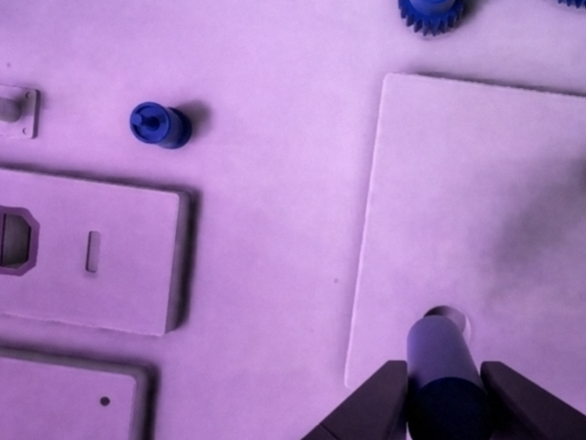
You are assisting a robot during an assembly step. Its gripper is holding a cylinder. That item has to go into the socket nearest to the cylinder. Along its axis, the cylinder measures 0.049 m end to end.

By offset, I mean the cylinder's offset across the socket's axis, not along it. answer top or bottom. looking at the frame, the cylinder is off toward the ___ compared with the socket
top

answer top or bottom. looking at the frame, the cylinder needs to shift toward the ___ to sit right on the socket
bottom

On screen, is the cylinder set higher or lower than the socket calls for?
higher

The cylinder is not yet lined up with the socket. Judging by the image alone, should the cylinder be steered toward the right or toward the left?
Toward the right
